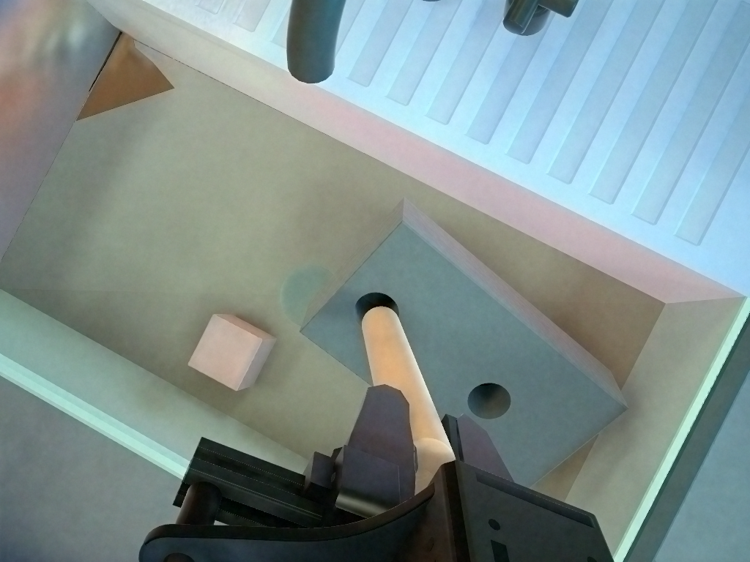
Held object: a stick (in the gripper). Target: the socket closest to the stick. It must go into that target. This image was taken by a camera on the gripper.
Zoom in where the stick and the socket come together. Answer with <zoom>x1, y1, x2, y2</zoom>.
<zoom>320, 290, 480, 450</zoom>
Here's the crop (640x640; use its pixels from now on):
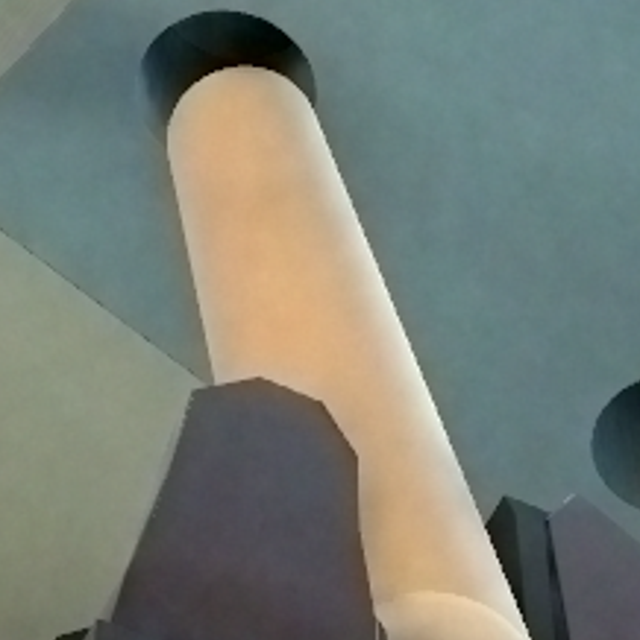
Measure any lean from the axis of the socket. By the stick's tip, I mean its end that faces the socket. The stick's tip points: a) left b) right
a
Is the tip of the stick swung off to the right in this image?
No.
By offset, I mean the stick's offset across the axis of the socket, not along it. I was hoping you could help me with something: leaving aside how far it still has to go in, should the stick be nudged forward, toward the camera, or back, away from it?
forward
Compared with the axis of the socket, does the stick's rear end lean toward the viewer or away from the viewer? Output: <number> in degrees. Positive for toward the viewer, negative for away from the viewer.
+12
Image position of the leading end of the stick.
(242,137)
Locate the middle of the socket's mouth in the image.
(225,91)
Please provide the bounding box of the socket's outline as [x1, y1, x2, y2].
[135, 10, 316, 171]
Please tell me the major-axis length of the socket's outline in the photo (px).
181
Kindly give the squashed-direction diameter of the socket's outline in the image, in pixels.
160
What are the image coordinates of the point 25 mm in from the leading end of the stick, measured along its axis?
(268,217)
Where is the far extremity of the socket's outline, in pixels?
(216,171)
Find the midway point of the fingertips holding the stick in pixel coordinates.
(358,549)
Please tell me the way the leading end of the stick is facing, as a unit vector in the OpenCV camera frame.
[-0.09, -0.22, 0.97]
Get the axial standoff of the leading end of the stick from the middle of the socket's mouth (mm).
7
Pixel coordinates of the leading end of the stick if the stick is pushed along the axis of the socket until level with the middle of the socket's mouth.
(246,104)
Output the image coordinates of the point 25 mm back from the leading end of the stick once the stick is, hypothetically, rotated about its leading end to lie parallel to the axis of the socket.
(227,265)
